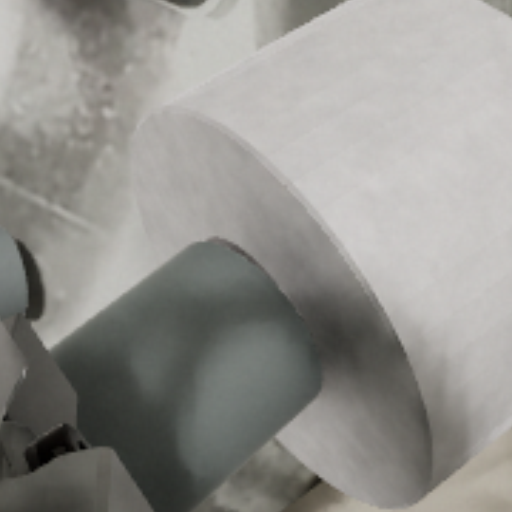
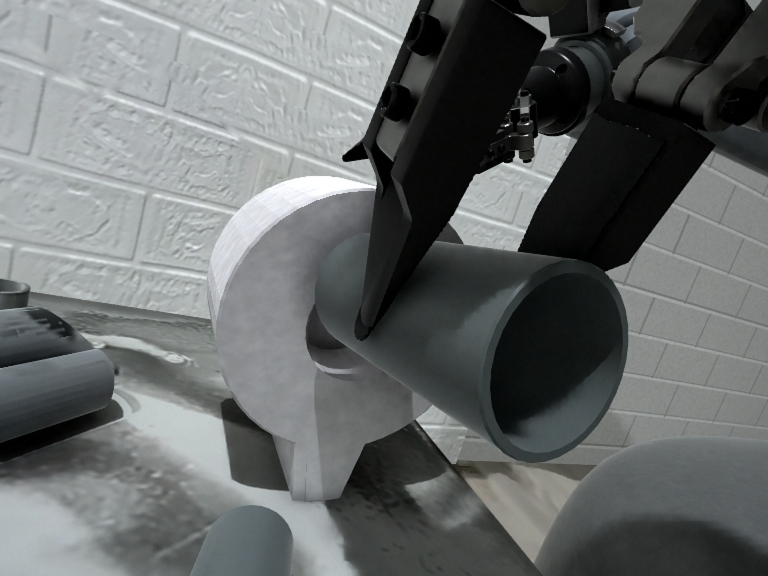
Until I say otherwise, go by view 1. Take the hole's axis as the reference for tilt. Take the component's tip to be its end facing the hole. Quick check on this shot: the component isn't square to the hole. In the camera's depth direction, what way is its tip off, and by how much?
Away from the camera, 6°

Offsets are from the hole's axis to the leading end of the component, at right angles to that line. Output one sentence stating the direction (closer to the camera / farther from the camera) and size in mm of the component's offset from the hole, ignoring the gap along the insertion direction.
The component is 14.4 mm closer to the camera.

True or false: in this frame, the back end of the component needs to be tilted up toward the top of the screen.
True

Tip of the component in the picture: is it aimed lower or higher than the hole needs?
higher
